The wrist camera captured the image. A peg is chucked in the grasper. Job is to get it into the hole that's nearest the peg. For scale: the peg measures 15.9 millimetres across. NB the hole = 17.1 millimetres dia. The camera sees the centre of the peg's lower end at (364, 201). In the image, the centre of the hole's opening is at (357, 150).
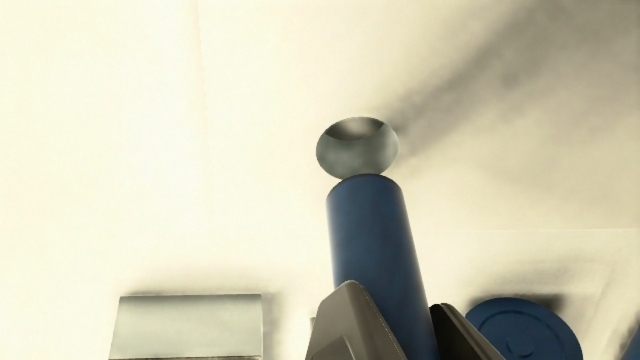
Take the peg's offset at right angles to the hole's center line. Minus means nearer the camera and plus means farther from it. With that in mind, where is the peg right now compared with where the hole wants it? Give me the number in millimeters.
+4.1 mm
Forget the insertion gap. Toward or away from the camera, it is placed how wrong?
Too far away from the camera
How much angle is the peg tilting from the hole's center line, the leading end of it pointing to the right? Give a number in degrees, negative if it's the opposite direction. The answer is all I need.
0
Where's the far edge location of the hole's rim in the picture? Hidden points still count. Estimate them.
(361, 180)
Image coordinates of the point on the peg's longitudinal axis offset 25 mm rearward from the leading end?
(380, 298)
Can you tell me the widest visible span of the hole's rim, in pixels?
83 px
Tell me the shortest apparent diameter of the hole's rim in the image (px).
63 px
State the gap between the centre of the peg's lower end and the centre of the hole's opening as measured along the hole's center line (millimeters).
11.3 mm
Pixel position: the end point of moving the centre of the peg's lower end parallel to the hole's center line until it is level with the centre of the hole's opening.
(358, 165)
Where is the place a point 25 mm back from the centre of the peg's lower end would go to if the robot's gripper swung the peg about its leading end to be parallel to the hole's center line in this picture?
(379, 299)
